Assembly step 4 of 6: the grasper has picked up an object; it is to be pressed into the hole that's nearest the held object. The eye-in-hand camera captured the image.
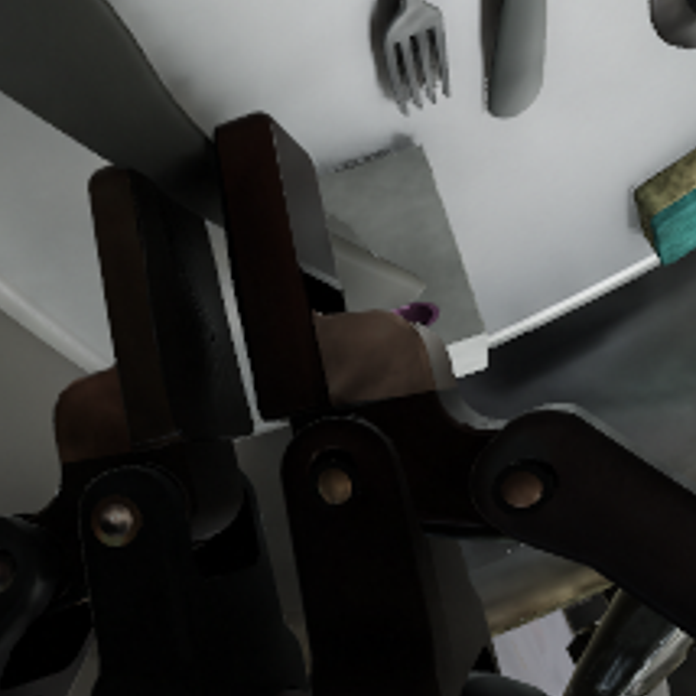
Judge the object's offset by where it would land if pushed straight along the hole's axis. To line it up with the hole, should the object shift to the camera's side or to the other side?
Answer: the camera's side
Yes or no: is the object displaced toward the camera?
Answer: No
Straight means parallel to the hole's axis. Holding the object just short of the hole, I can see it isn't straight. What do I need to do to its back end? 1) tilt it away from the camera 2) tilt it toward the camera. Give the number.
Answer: 1
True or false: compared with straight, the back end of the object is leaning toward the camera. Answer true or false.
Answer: true
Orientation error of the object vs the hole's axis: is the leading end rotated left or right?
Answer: right
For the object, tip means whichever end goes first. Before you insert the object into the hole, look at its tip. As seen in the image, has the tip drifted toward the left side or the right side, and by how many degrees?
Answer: The right side, 10.3 degrees
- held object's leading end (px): (395, 302)
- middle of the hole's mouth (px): (388, 324)
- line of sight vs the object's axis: 16.2°
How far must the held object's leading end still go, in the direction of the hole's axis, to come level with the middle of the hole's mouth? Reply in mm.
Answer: Can't tell exactly at this size: about 0 to 13 mm. A closer look would settle it.
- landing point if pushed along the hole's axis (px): (395, 302)
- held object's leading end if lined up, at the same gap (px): (388, 323)
